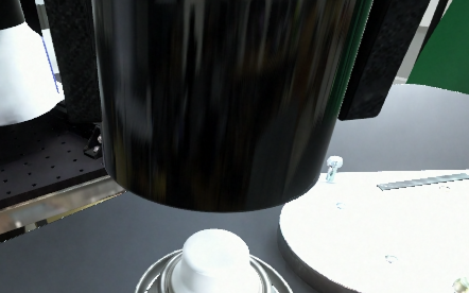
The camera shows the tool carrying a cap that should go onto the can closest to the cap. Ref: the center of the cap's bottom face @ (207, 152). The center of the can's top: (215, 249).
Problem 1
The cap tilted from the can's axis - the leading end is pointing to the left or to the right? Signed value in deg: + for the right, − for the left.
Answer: -4

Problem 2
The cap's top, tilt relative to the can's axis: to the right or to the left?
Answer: right

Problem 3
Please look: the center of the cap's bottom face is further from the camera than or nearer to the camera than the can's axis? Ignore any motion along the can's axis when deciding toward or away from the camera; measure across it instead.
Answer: further

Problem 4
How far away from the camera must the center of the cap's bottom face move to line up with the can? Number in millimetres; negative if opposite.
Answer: -13.1

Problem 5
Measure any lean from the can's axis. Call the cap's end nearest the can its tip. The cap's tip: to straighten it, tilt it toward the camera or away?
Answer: Away, by 4°.

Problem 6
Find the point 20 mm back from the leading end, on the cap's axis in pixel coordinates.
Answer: (215, 69)

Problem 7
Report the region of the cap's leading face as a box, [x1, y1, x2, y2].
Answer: [103, 116, 320, 213]

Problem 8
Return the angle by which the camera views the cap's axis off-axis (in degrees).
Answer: 65°

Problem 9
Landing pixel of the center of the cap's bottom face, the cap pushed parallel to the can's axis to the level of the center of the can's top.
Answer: (205, 216)

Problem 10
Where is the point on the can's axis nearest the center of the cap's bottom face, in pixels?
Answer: (219, 181)

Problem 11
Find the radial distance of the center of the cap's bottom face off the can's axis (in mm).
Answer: 13.4 mm
